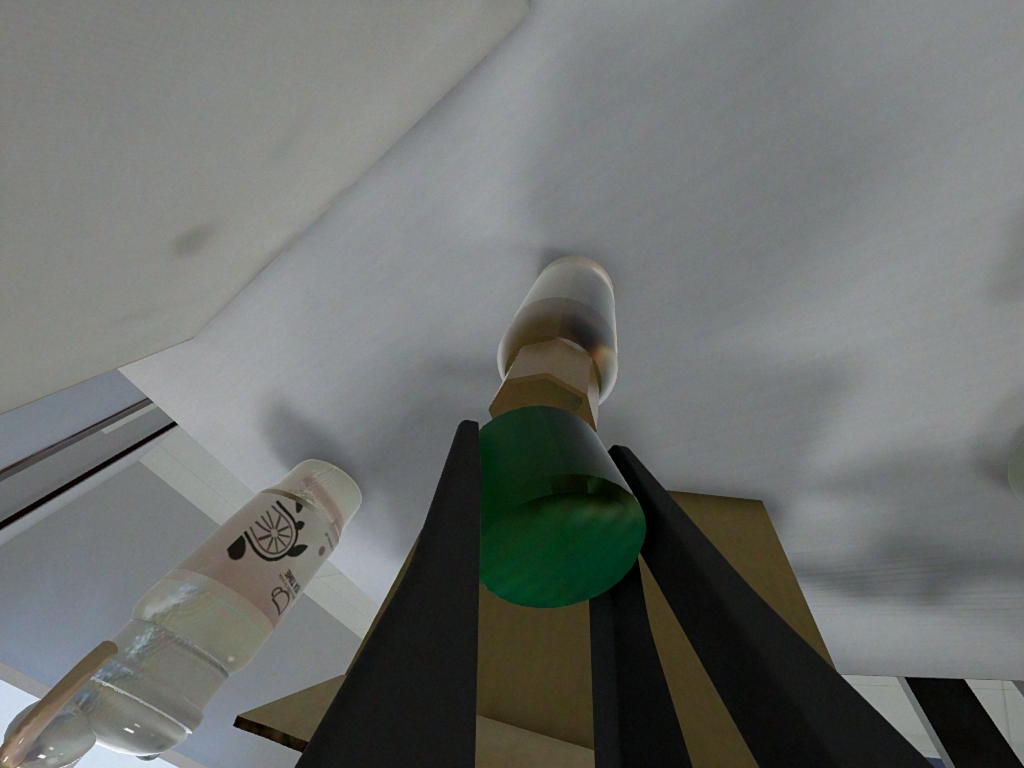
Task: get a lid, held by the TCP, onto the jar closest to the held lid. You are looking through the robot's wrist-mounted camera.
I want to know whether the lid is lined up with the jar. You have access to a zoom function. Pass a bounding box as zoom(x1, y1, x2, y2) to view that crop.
zoom(360, 330, 670, 640)
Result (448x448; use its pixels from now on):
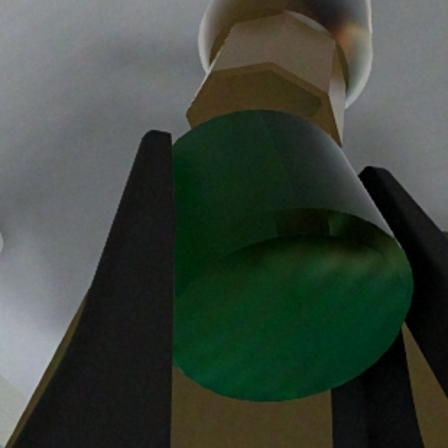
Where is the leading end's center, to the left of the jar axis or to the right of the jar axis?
Right
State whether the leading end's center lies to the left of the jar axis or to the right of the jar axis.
Right
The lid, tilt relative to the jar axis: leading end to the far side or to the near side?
Far side
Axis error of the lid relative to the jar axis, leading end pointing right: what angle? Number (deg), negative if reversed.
-20
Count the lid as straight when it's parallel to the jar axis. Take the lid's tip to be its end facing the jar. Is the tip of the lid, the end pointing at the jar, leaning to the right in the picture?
No
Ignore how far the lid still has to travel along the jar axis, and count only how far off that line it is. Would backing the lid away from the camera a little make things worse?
Yes
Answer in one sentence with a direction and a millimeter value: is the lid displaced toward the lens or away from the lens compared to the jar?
It is displaced 4.4 mm away from the lens.
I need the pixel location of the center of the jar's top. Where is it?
(261, 130)
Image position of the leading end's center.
(251, 197)
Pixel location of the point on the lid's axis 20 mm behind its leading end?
(281, 304)
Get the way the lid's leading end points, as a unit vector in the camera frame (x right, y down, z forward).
[-0.12, -0.44, 0.89]
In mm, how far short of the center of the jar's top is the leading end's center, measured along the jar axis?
11.0 mm
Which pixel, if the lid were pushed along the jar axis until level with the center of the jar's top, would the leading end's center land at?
(263, 152)
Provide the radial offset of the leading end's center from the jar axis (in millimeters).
4.6 mm
